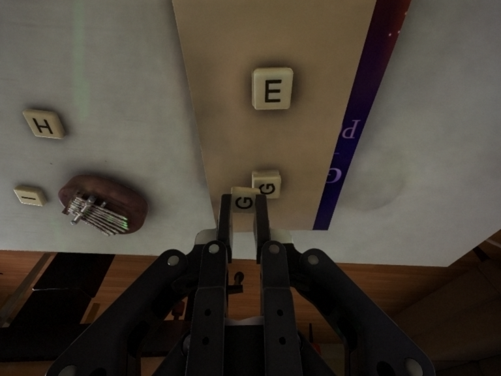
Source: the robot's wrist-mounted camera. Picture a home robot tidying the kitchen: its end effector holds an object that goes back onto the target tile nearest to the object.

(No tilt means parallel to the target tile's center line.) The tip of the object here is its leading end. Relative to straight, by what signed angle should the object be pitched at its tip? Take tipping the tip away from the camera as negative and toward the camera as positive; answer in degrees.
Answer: +6°
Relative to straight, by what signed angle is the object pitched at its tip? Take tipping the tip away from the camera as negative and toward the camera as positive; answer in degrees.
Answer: -6°
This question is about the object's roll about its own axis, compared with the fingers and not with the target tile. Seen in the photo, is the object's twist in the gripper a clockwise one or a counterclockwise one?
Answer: It's a clockwise twist.
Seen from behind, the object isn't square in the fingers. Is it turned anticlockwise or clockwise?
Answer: clockwise
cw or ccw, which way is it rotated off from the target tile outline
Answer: cw
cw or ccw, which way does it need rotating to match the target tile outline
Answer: ccw
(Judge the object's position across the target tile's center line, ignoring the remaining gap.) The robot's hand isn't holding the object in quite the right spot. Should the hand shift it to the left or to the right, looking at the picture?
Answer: It should shift it to the right.
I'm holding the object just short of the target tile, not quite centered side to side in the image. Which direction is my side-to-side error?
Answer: Leftward.
